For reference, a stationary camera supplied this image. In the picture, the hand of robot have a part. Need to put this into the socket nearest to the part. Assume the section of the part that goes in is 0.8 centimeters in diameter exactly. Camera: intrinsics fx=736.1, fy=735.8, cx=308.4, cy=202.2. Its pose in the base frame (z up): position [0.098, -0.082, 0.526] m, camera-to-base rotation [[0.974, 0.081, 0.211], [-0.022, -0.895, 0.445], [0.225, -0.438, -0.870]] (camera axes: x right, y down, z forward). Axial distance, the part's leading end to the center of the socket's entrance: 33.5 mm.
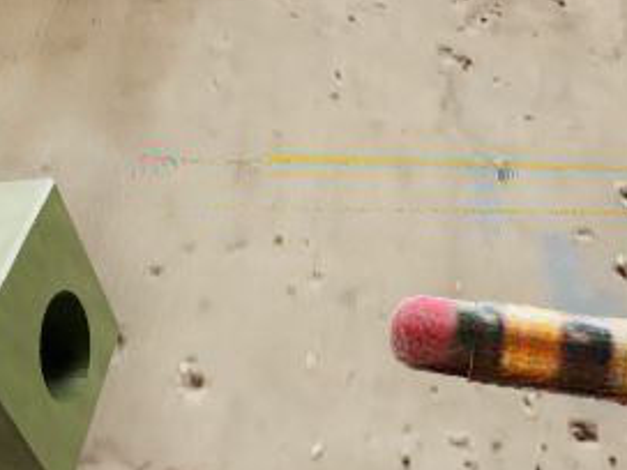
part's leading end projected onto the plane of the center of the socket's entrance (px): [65, 349]
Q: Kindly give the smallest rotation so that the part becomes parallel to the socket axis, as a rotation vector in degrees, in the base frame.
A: [-4, -3, 11]
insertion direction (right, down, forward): [-0.99, 0.08, 0.12]
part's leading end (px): [389, 328]
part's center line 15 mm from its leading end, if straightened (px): [547, 318]
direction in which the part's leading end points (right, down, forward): [-0.98, -0.12, 0.16]
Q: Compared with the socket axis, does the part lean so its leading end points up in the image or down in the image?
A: up
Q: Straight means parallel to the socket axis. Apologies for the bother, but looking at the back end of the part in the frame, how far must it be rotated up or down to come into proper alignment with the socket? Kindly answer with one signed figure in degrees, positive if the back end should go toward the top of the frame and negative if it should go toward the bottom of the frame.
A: +12°
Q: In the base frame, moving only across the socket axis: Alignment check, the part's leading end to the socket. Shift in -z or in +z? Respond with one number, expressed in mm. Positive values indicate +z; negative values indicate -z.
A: -0.3
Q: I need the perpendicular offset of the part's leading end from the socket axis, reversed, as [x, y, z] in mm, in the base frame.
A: [0.1, 0.4, -0.3]
